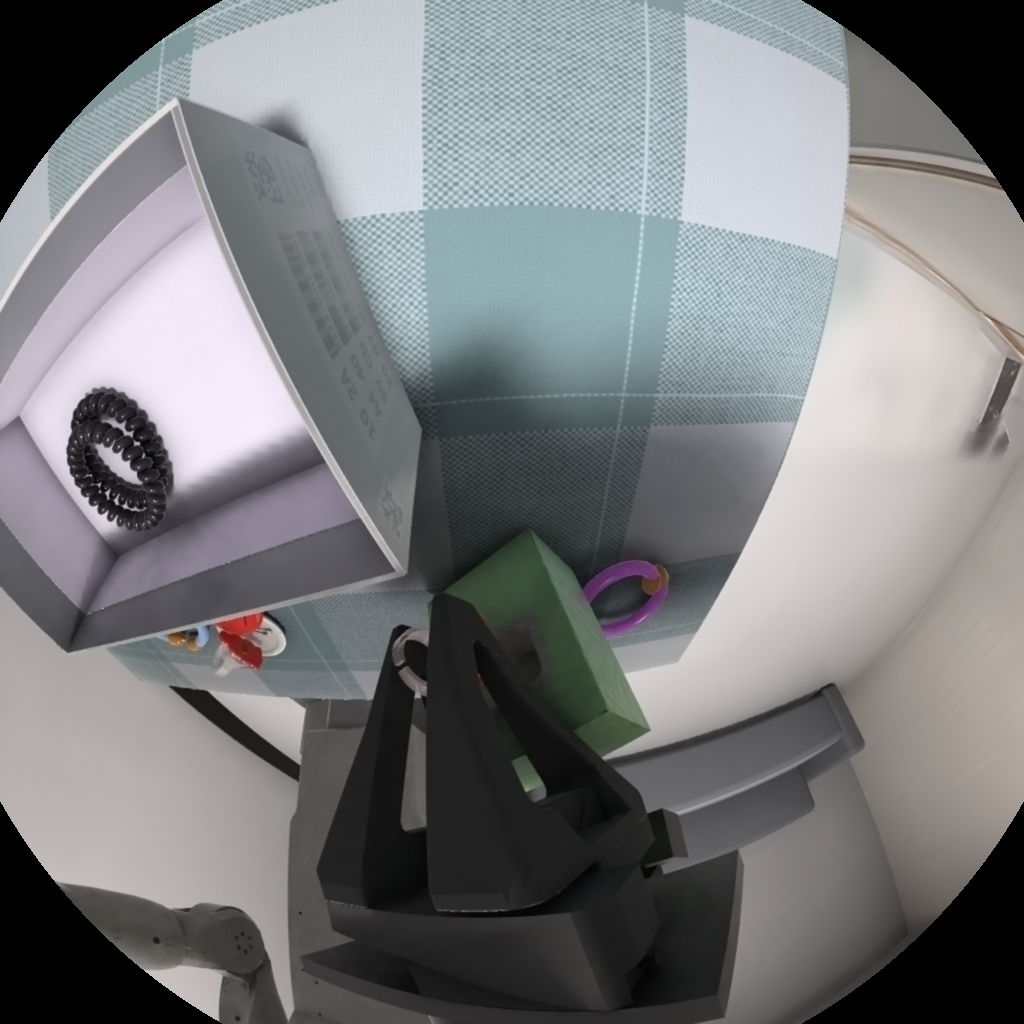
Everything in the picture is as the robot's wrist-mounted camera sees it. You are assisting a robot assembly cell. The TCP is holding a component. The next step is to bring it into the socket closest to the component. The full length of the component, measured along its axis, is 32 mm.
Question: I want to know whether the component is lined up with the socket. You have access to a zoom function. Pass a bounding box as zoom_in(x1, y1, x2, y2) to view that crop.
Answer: zoom_in(320, 550, 550, 780)
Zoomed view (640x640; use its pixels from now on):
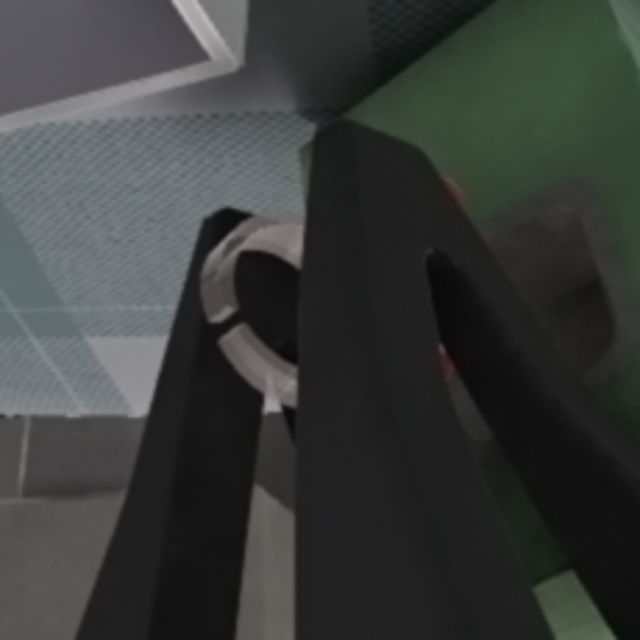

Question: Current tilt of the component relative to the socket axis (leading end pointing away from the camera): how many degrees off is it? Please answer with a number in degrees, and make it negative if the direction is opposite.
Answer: 16

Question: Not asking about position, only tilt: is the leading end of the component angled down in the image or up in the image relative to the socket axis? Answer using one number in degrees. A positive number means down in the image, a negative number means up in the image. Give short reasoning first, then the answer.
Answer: Leading end at (434, 279)
30 mm back along its center line: (239, 320)
If it were straight, that would be at (239, 165)
The difference has a component of 130.7 px down in the image
At about 10.07 px/mm, that's 130.7 / 10.07 = 13.0 mm
Its tail end leans asin(13.0 / 30) = 26° that way, so its leading end points up in the image
Answer: -26
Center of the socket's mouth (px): (512, 318)
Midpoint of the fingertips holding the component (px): (308, 180)
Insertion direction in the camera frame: [0.59, 0.57, 0.57]
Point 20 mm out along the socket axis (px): (402, 257)
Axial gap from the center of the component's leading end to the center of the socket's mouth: 12.6 mm
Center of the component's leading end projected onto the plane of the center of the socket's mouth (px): (501, 315)
